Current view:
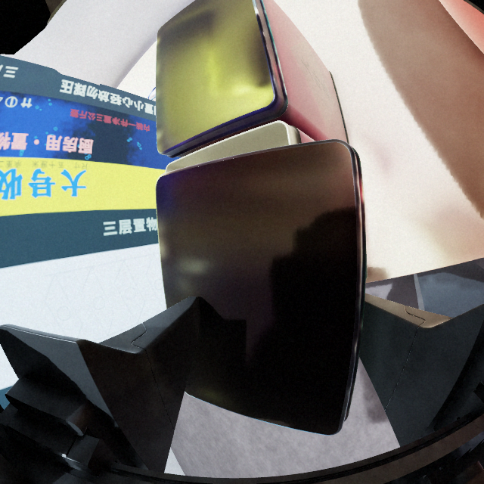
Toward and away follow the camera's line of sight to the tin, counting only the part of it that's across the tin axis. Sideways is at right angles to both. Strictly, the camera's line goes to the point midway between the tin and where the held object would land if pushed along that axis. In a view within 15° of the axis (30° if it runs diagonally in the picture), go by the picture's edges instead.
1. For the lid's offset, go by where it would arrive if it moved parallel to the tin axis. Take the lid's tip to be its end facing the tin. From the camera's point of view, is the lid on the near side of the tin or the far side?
The near side.
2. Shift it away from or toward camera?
Away
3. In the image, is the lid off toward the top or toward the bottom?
Bottom
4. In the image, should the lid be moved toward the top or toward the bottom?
Top
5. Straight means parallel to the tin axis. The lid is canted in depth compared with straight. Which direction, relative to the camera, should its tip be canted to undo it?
Toward the camera
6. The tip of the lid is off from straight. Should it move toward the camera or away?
toward
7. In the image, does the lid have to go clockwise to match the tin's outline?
No.
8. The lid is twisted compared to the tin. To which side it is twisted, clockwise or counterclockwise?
Clockwise
